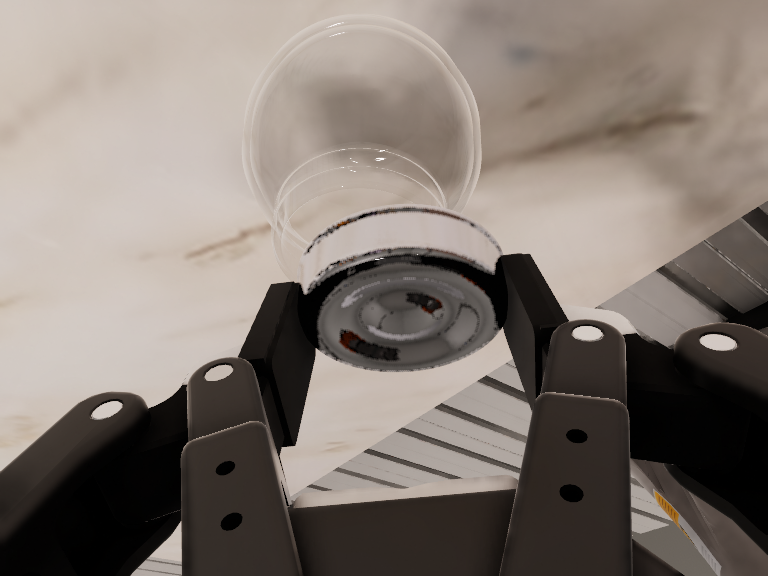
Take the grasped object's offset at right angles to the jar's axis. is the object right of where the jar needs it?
yes
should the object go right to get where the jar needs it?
no
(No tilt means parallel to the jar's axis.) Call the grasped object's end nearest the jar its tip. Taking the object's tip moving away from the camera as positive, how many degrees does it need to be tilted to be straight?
4°
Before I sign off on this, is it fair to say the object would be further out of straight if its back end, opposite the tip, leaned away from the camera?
Yes
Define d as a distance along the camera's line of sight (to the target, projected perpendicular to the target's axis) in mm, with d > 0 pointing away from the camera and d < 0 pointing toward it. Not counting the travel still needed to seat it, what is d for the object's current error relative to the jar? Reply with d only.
-0.8
